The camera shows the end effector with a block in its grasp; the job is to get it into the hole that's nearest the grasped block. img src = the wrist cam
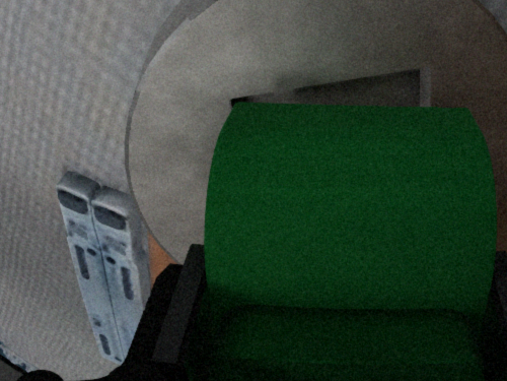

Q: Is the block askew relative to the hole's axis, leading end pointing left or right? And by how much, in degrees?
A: Right, 10 degrees
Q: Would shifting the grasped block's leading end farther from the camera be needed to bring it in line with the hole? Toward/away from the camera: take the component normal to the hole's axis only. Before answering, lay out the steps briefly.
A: Leading end at (348, 207), hole at (339, 167)
Gap along the axis ≈ 28.0 mm
Pushed straight in, it lands at (329, 154)
Its miss has a component of 16.0 px closer to the camera
Scale that way ≈ 2.46 px/mm
Offset = 16.0 / 2.46 = 6.5 mm
So: Yes
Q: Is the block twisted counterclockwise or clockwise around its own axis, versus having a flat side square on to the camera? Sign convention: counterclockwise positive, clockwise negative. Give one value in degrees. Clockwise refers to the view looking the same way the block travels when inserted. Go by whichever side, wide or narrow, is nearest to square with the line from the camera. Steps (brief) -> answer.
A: Across its leading end, its midline runs from (240, 203) to (457, 208)
Square to the camera, that would run from (240, 205) to (457, 205)
So it's rolled about 2° clockwise
So: -2
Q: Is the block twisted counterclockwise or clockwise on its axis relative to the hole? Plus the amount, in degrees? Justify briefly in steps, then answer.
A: Across its leading end, its midline runs from (240, 203) to (457, 208)
Matched to the hole, that would run from (241, 212) to (458, 198)
So it's rolled about 6° clockwise
So: Clockwise, 6 degrees
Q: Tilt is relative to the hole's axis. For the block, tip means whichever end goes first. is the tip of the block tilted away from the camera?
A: yes
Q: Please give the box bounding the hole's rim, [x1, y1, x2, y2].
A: [228, 66, 430, 252]
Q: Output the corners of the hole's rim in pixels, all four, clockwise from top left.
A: (228, 99), (430, 66), (427, 218), (260, 252)
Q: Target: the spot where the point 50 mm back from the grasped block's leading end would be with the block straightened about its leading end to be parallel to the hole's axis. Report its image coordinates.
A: (401, 348)
